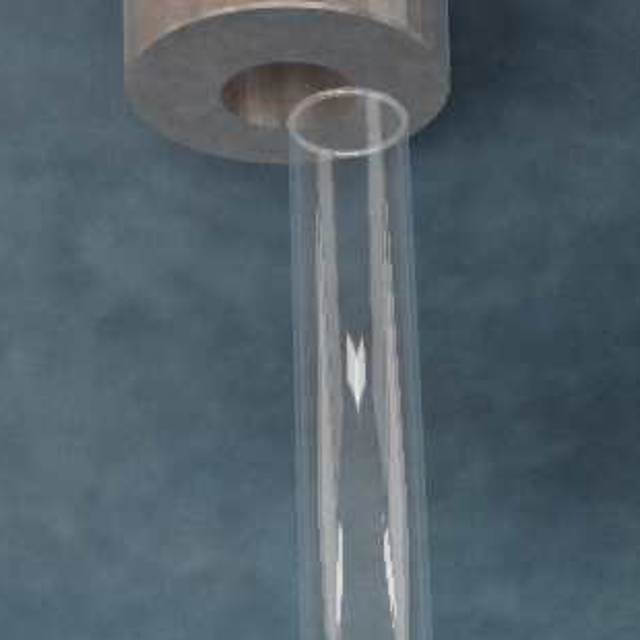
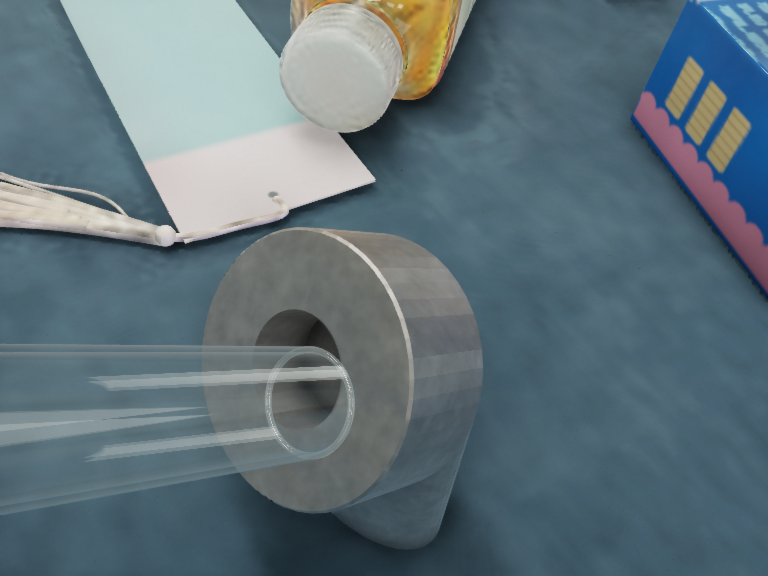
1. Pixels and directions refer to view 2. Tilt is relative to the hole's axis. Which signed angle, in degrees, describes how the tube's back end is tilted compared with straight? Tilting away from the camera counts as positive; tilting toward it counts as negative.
-4.3°

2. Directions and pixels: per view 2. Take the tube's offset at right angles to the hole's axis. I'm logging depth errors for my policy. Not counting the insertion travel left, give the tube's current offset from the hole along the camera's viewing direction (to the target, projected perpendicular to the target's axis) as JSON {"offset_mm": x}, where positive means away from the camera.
{"offset_mm": -7.7}

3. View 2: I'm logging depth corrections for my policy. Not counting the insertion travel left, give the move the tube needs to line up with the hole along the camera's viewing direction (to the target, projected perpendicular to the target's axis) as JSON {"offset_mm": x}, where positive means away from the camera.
{"offset_mm": 7.7}

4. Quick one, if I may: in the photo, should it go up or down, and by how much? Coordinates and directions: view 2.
Up, 6.3 mm

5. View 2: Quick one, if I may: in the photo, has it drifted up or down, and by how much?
Down, 6.3 mm

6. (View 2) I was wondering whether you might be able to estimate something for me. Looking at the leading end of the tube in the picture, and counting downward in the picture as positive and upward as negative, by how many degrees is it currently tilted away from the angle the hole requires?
+3.5°

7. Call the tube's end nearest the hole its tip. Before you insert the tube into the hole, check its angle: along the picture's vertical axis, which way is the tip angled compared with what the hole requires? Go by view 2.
Down

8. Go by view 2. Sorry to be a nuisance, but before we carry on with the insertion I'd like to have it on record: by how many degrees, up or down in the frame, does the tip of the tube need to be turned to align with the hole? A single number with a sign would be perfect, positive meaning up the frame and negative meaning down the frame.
+3.5°
